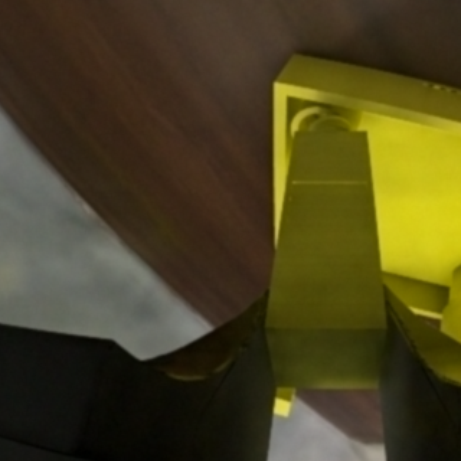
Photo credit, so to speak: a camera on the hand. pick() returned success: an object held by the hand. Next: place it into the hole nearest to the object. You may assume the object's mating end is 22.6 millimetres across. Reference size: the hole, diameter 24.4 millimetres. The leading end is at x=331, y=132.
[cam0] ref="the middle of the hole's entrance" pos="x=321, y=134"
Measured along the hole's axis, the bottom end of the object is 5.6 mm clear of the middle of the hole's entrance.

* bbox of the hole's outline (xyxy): [297, 113, 346, 153]
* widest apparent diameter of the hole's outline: 50 px
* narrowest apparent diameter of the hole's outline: 38 px
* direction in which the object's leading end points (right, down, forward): [0.01, -0.63, 0.77]
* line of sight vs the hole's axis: 40 deg
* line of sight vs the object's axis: 29 deg
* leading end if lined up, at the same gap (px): x=318, y=140
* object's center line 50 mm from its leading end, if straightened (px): x=301, y=206
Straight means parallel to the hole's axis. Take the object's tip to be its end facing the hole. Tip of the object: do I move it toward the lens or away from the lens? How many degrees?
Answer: Toward the lens, 12°
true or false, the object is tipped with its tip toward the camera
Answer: false
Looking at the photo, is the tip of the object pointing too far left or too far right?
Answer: It's pointing too far left.
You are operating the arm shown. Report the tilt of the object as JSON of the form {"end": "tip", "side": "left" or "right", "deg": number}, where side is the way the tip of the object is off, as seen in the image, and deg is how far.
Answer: {"end": "tip", "side": "left", "deg": 10}
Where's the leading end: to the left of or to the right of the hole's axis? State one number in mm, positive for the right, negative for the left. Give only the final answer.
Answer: 4.2
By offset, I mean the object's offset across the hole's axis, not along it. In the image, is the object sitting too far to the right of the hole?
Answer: Yes
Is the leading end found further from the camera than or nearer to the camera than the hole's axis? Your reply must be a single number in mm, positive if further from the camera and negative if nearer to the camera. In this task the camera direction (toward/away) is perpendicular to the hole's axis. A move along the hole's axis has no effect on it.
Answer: -7.9
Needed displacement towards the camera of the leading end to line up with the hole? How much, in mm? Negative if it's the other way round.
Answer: -7.9
